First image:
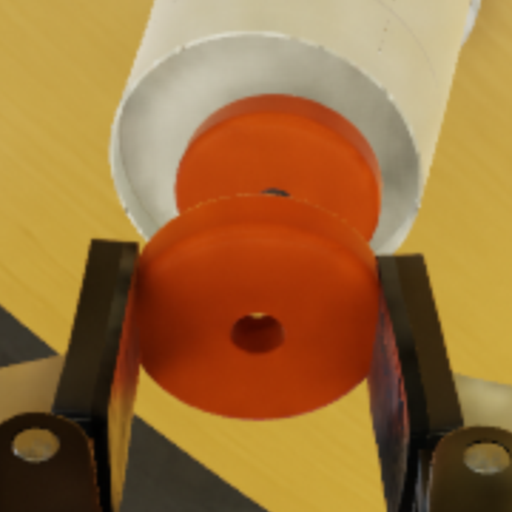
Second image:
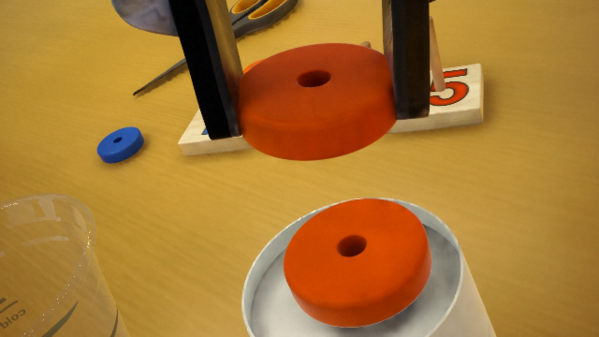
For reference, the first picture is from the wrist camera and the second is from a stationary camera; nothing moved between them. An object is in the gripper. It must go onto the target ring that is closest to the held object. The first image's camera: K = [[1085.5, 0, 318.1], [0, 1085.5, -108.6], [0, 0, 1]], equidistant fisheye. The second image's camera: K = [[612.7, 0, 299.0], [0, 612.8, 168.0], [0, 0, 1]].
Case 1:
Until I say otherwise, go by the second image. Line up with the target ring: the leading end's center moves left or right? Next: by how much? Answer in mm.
3.2 mm left
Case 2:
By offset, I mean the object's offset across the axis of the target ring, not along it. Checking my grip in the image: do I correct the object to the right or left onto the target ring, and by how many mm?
Left, 3.2 mm
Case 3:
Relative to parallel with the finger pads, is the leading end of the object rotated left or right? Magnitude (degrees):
0°
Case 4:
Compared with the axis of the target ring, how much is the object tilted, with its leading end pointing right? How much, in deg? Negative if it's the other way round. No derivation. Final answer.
-9
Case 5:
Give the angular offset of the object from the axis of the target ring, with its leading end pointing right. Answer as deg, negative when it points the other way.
-9
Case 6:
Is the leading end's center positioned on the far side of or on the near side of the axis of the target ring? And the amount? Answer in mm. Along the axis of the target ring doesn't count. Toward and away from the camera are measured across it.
7.5 mm to the far side
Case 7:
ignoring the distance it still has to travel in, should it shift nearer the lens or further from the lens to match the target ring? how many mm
nearer the lens, 7.5 mm
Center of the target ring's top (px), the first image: [274, 207]
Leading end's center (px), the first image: [257, 292]
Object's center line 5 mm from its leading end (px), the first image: [257, 313]
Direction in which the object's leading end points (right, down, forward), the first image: [-0.05, -0.31, 0.95]
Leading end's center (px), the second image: [319, 115]
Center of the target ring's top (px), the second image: [351, 245]
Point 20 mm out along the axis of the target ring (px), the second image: [329, 185]
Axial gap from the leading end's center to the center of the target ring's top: 34.4 mm
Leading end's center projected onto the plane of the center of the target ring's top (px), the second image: [356, 222]
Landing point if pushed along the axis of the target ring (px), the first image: [288, 172]
